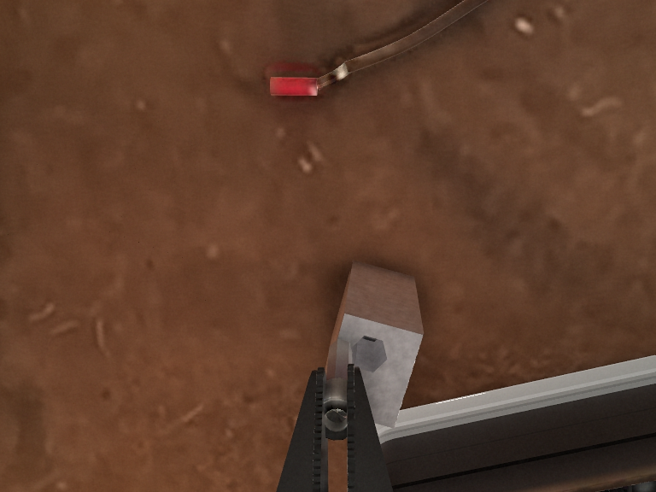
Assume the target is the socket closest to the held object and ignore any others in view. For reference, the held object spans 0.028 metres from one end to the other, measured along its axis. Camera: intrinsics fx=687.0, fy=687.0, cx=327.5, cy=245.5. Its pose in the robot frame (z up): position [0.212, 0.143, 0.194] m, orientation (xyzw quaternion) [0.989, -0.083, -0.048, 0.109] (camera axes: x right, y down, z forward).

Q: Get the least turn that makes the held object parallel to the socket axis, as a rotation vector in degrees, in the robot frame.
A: [-1, -2, 0]
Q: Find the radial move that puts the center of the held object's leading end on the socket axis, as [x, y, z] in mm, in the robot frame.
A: [5.1, -2.4, 0.0]
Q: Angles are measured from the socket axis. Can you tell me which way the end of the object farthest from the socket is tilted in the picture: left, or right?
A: Right
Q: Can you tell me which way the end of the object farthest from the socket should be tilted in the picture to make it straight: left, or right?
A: Left
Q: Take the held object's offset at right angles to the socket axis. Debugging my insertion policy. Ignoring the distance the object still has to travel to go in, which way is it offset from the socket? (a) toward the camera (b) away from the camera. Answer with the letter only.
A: a
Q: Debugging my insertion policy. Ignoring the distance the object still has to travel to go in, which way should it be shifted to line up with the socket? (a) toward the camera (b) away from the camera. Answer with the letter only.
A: b
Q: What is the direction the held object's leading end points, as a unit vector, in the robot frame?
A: [-0.03, 0.02, -1.00]
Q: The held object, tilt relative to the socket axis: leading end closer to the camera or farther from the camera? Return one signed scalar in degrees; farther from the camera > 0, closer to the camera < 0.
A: -1
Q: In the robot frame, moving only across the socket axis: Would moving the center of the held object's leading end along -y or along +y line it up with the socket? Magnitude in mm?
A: 2 mm -y
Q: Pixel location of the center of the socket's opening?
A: (368, 354)
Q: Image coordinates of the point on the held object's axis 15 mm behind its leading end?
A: (338, 383)
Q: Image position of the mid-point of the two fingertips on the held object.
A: (336, 356)
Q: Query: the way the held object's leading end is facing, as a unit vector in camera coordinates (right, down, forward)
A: [0.04, -0.24, 0.97]
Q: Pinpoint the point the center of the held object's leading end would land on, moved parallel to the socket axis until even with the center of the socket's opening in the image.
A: (341, 346)
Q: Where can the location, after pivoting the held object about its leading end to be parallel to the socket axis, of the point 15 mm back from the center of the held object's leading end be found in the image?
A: (335, 381)
